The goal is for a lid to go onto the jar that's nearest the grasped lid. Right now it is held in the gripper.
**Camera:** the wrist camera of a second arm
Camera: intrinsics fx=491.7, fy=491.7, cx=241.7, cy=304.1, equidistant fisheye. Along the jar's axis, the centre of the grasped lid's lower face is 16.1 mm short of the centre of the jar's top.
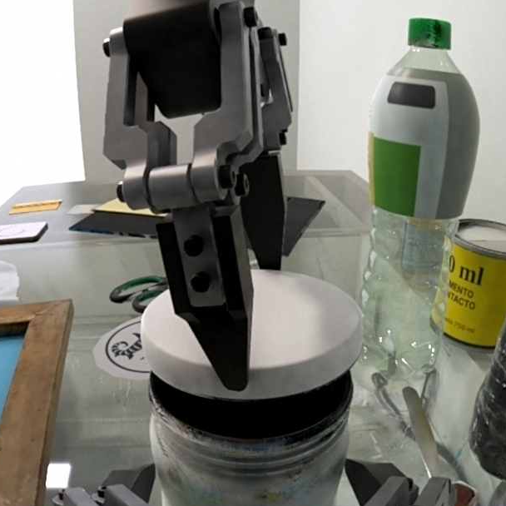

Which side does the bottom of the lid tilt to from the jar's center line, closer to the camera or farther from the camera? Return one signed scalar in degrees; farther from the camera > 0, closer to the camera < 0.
-3
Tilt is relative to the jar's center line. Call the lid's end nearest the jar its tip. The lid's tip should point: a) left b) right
a
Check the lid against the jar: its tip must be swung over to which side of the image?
Left
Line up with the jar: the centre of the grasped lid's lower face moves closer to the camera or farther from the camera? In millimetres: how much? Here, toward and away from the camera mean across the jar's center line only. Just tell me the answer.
0.5 mm closer
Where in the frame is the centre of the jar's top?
(250, 370)
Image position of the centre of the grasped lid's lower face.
(252, 337)
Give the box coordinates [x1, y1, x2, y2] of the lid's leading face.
[143, 292, 360, 402]
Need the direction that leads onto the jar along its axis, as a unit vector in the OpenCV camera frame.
[0.00, 0.88, 0.47]
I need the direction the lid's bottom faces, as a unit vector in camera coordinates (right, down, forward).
[0.03, 0.90, 0.43]
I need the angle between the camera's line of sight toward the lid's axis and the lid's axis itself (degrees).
61
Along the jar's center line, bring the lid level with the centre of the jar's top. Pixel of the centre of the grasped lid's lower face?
(251, 369)
